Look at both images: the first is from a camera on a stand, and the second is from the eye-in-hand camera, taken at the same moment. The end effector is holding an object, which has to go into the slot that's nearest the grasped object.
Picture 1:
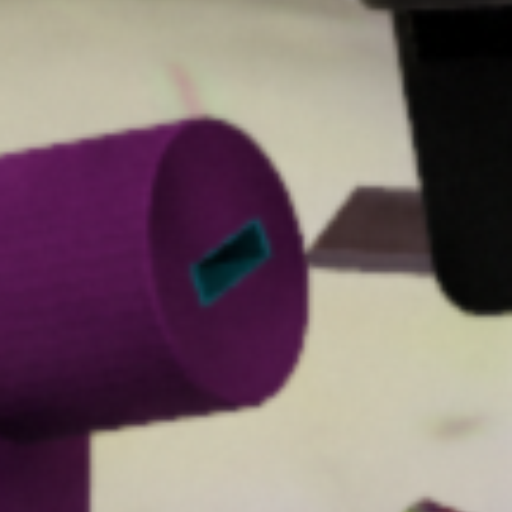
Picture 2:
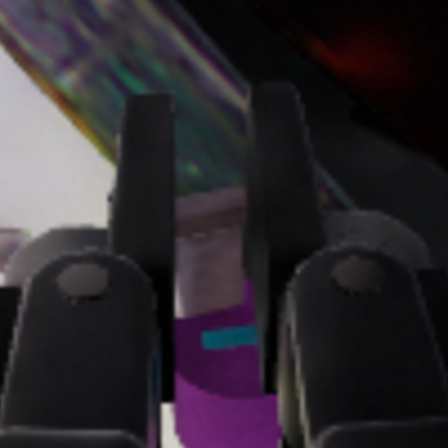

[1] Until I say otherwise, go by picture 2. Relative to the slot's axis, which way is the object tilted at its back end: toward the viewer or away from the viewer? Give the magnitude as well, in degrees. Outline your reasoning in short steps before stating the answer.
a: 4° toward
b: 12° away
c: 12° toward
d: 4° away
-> If it were straight, the object would be seen about 40° from end-on
It's seen about 52° from end-on
Its back end leans 52 - 40 = 12° away from the viewer, so its leading end points toward the viewer
So: b

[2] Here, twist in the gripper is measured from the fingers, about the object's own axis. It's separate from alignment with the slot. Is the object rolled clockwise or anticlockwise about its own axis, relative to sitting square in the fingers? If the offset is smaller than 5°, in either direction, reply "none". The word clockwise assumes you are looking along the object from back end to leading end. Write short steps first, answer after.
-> Across its leading end, its midline runs from (178, 316) to (241, 301)
Square in the fingers, that would run from (176, 310) to (243, 307)
So it's rolled about 19° anticlockwise
So: Anticlockwise

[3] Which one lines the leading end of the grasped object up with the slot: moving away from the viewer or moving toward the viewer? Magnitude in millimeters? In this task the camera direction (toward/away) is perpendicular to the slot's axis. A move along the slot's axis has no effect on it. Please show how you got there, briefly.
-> Picture 2: leading end at (210, 309), slot at (243, 335)
Picture 1: leading end at (332, 226), slot at (231, 261)
Let g be the gap along the axis, d the offset away from picture 2's camera, and s the offset to the right in picture 2
s ≈ -4.9 mm
In picture 2 it looks 4.2 mm out along the axis: 0.62 g + 0.78 d + 0.02 s = 4.2
In picture 1 it looks -1.5 mm across the axis (down is positive): 0.98 d + 0.17 s = -1.5
Solving: g = 7.8 mm, d = -0.7 mm
So: 0.7 mm away
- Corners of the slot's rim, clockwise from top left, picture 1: (194, 267), (255, 221), (266, 256), (206, 302)
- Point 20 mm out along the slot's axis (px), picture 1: (430, 226)
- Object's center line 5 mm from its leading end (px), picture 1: (383, 229)
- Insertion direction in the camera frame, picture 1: [-0.90, 0.13, 0.42]
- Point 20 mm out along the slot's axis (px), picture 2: (241, 249)
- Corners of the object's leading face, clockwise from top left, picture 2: (176, 312), (239, 297), (243, 305), (180, 320)
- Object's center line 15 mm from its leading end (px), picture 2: (207, 227)
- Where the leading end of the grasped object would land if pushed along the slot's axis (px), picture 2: (212, 340)
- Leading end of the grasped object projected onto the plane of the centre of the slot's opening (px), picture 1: (256, 239)

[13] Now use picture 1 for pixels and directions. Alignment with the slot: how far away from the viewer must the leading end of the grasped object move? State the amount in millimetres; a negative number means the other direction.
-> -4.7

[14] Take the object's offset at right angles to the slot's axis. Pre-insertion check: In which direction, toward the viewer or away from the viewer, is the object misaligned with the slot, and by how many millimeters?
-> Away from the viewer, 4.7 mm
